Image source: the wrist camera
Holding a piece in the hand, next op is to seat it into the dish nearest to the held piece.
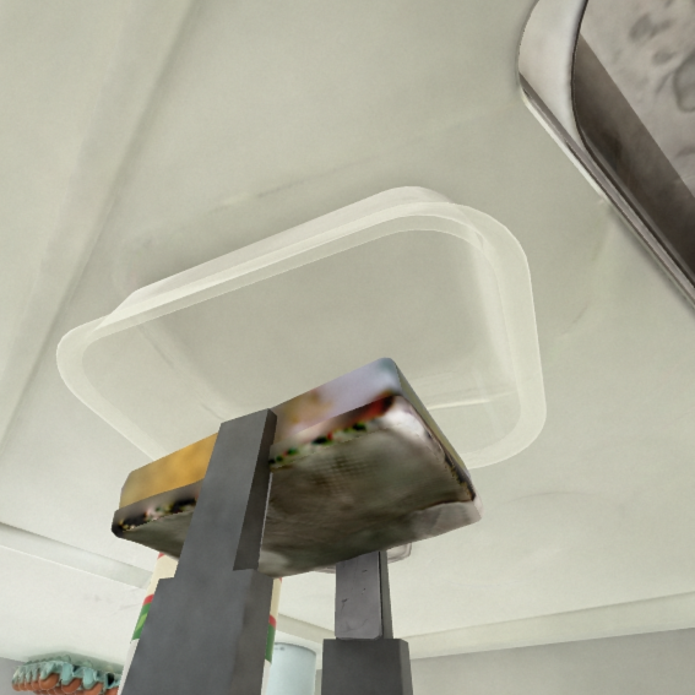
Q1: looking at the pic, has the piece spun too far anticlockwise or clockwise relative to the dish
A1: anticlockwise
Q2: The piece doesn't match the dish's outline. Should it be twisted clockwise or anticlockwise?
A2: clockwise
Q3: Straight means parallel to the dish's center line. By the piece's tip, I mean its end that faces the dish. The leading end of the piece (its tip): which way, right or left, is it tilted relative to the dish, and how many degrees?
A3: Left, 9°
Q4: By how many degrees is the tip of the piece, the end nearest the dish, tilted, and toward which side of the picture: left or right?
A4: 9° to the left
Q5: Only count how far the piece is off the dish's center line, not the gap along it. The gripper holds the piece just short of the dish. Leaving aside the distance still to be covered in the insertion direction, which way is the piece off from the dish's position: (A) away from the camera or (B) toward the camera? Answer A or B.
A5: B
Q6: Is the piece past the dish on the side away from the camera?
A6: No
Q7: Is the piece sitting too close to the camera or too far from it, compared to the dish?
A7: Too close
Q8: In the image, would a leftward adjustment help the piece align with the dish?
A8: Yes
